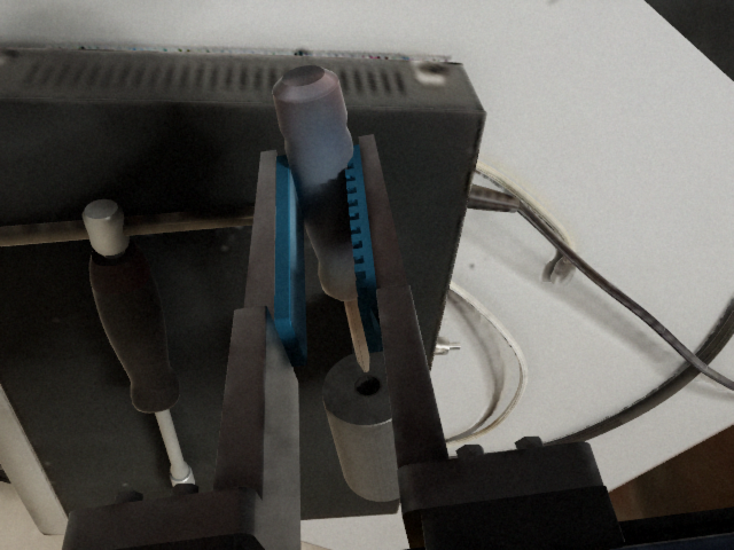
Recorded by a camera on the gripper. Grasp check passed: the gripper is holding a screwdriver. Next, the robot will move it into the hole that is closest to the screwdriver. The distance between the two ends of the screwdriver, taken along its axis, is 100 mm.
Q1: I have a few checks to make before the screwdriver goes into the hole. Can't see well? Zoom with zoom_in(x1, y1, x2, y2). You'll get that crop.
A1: zoom_in(300, 330, 420, 450)
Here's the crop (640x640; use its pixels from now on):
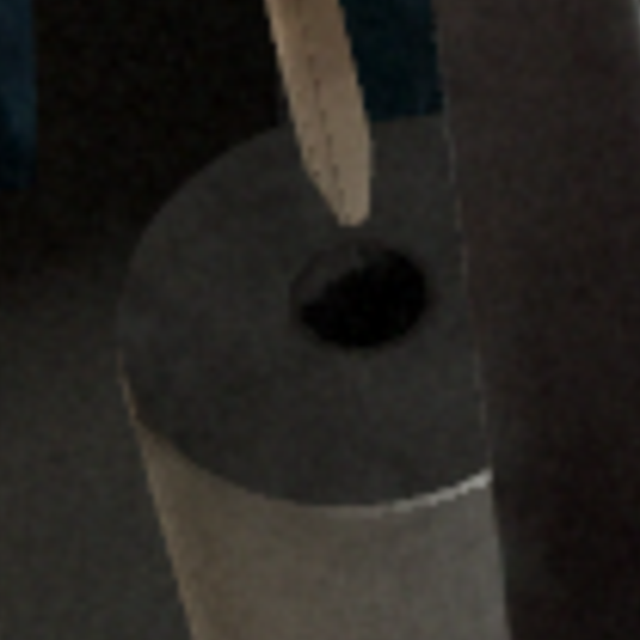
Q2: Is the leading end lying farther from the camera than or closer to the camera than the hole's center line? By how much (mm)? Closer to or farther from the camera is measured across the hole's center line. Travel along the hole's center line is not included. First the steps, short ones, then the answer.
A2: Leading end at (352, 216), hole at (363, 296)
Gap along the axis ≈ 4.7 mm
Pushed straight in, it lands at (361, 265)
Its miss has a component of 30.6 px farther from the camera
Scale that way ≈ 13.27 px/mm
Offset = 30.6 / 13.27 = 2.3 mm
So: 2.3 mm farther
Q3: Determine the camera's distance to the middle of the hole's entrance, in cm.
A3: 20.5 cm
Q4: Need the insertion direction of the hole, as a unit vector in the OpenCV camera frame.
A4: [0.12, 0.73, 0.67]
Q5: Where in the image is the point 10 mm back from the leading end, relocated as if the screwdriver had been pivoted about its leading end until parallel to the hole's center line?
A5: (330, 106)
